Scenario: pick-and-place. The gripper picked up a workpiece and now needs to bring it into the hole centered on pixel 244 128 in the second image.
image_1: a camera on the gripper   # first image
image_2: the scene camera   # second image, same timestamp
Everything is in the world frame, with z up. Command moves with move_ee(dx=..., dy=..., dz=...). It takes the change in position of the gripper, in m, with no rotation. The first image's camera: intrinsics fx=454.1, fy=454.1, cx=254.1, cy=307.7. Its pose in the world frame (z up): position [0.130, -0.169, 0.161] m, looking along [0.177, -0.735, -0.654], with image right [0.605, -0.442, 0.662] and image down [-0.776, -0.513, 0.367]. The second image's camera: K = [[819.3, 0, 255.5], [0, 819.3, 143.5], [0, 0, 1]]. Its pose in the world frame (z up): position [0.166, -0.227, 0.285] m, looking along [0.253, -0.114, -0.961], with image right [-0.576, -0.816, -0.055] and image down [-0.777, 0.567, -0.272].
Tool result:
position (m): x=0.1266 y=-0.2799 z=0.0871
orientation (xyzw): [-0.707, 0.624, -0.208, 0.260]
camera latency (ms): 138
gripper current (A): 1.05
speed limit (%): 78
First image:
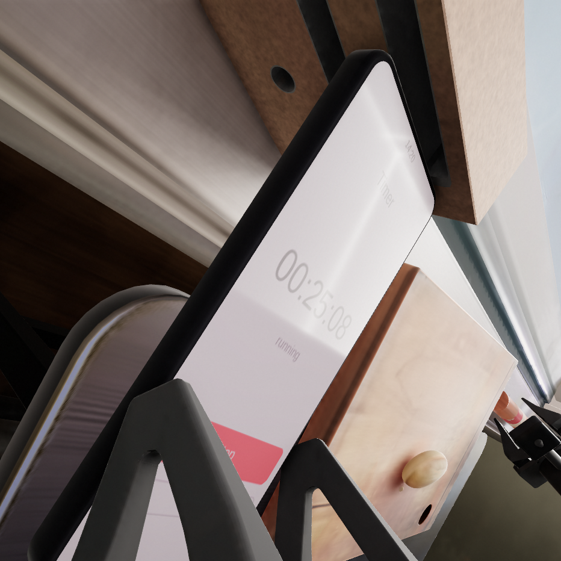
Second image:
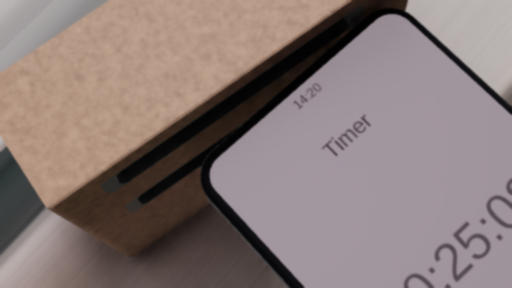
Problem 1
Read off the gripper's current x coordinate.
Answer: 0.1266
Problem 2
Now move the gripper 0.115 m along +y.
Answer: move_ee(dx=0.0000, dy=0.1150, dz=0.0000)
